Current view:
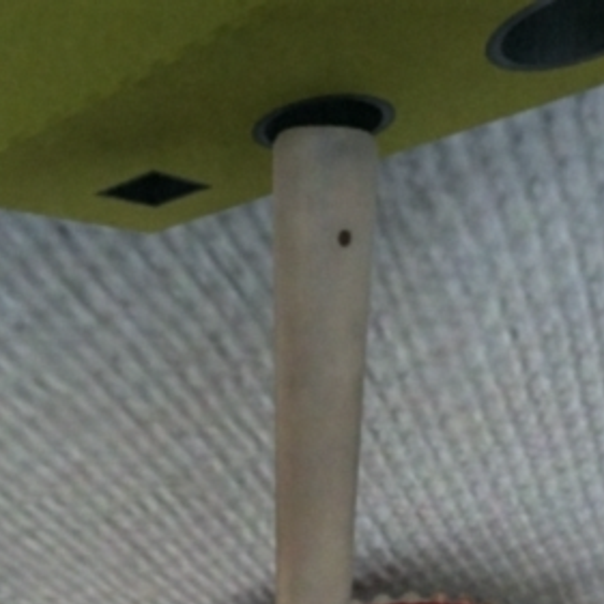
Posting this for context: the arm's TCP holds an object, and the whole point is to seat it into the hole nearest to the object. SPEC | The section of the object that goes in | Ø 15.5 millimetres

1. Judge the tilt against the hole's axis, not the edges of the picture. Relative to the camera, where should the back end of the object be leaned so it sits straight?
Toward the camera

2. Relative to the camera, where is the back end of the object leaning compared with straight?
Away from the camera

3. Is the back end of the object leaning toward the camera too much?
No

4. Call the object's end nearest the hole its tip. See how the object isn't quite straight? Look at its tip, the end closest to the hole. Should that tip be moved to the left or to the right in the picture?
Left

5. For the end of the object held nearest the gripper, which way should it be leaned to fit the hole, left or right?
right

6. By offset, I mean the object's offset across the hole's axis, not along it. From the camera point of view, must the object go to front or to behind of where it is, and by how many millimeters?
To behind, 9.1 mm

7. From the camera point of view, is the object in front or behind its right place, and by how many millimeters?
In front, 9.1 mm
